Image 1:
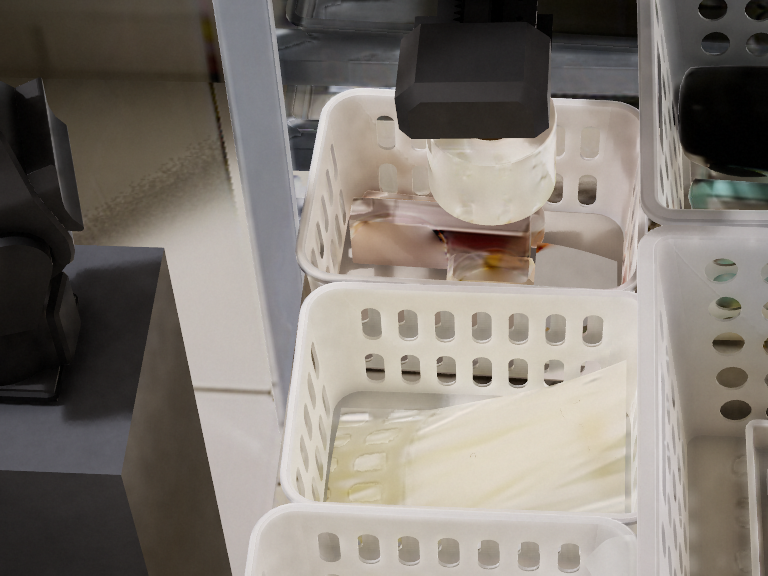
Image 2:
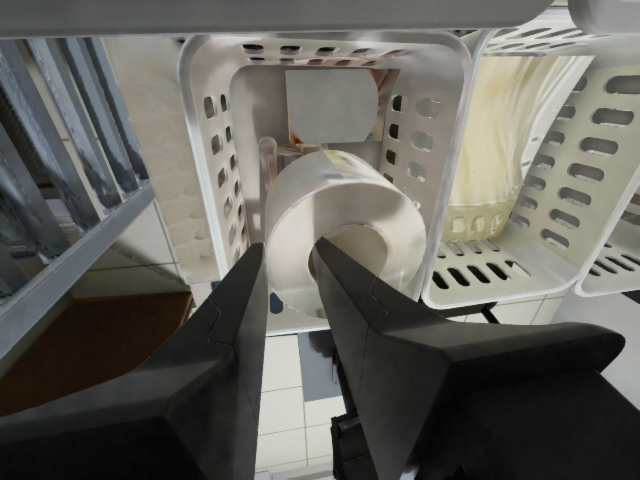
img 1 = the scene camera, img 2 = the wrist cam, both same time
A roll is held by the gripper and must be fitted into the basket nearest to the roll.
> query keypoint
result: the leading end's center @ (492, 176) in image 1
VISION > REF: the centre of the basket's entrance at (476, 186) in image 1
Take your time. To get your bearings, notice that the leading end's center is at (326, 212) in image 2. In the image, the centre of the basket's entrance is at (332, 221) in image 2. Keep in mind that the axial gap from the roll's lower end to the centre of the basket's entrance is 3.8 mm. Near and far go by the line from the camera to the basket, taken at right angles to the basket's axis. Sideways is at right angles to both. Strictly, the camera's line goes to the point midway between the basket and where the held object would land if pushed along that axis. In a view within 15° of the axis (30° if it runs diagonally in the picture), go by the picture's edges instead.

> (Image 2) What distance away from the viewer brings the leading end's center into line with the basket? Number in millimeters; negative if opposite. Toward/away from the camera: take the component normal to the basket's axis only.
+7.8
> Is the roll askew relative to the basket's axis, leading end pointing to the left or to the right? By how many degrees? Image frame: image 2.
0°
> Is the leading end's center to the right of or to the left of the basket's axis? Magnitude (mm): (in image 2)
left, 0.7 mm
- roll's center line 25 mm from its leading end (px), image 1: (491, 140)
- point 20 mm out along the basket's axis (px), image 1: (476, 158)
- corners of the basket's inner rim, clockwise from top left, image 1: (332, 90), (644, 107), (635, 292), (298, 271)
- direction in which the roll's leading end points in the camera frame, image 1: [0.06, 0.61, 0.79]
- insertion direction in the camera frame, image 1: [0.04, 0.62, 0.78]
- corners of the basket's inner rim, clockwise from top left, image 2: (178, 32), (476, 44), (410, 316), (238, 336)
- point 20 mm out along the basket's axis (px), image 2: (340, 240)
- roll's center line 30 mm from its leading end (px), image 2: (341, 244)
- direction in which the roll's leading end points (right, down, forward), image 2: [-0.17, -0.51, 0.84]
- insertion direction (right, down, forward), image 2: [-0.16, -0.49, 0.85]
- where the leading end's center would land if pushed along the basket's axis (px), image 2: (325, 209)
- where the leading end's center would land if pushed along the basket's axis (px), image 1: (492, 181)
